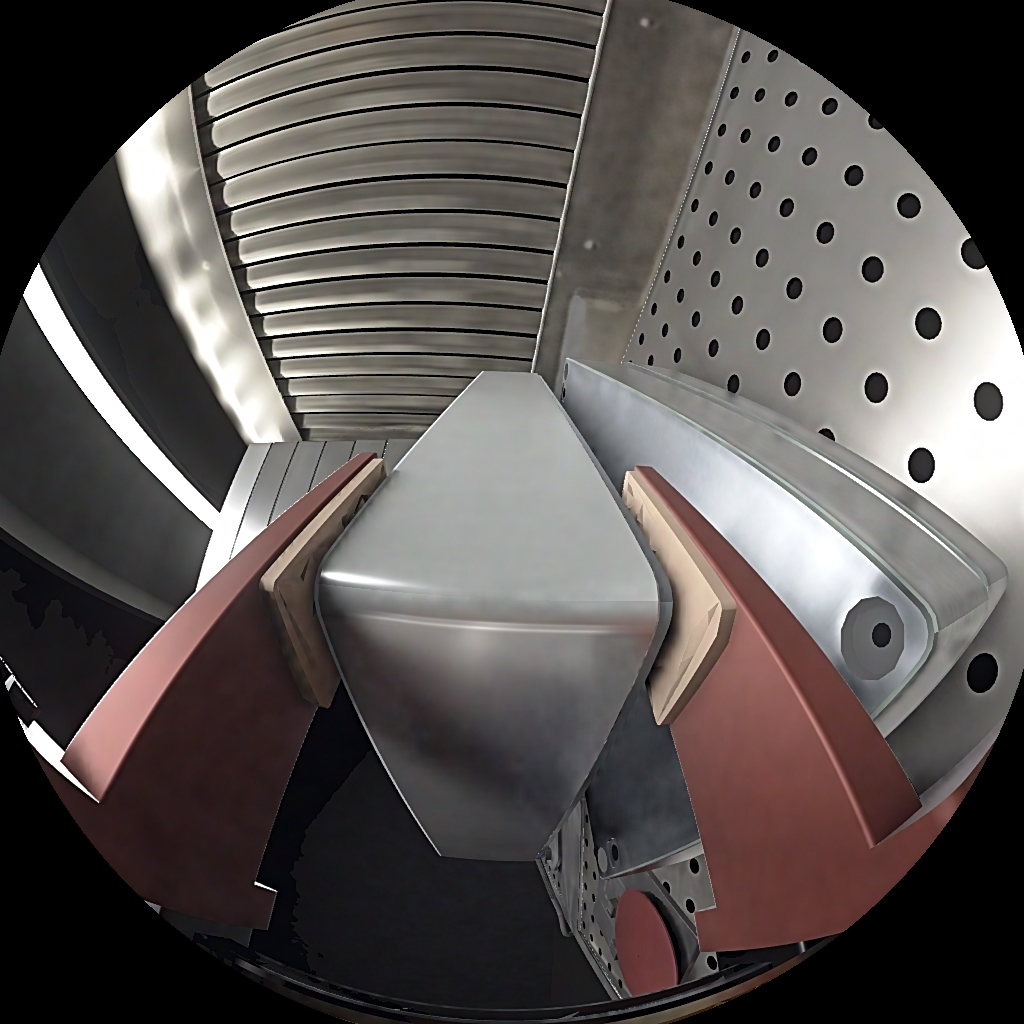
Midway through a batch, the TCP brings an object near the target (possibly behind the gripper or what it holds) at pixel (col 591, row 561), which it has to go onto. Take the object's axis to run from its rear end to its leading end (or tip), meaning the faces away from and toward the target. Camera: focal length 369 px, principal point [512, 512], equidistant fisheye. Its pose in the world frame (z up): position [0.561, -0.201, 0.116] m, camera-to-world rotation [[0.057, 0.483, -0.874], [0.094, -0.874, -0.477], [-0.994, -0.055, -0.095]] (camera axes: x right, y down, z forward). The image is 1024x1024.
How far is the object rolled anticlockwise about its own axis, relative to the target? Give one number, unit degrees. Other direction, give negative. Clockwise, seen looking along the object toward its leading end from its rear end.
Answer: 2
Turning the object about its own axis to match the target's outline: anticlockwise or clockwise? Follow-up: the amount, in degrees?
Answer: clockwise, 2°
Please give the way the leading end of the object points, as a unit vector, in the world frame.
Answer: [0.07, 0.05, -1.00]
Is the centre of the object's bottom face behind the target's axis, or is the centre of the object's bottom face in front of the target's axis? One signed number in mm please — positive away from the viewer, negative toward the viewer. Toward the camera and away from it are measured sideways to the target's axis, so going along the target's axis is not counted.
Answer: 20.4
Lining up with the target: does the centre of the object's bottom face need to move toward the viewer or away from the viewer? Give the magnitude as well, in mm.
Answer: toward, 20.4 mm
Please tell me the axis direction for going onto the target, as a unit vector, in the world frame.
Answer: [0.00, 0.00, -1.00]
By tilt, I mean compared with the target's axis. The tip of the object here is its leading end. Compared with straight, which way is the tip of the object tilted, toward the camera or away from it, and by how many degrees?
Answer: Toward the camera, 5°
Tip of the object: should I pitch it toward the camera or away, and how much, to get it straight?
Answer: Away, 5°
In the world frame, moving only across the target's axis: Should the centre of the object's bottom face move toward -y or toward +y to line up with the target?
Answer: +y
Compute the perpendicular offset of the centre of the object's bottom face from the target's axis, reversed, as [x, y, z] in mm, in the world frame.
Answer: [16.6, 11.8, 0.0]
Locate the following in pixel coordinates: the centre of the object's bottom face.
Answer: [544, 559]
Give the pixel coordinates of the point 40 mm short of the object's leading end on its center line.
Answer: [465, 556]
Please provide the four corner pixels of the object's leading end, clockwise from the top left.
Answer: [540, 374], [679, 599], [539, 859], [526, 554]
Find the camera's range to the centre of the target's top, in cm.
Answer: 17.2 cm
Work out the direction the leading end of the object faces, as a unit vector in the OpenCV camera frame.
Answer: [1.00, 0.05, 0.02]
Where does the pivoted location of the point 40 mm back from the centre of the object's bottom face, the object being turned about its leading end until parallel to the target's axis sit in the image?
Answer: [464, 556]
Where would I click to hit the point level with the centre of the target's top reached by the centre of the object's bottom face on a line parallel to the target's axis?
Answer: [578, 560]
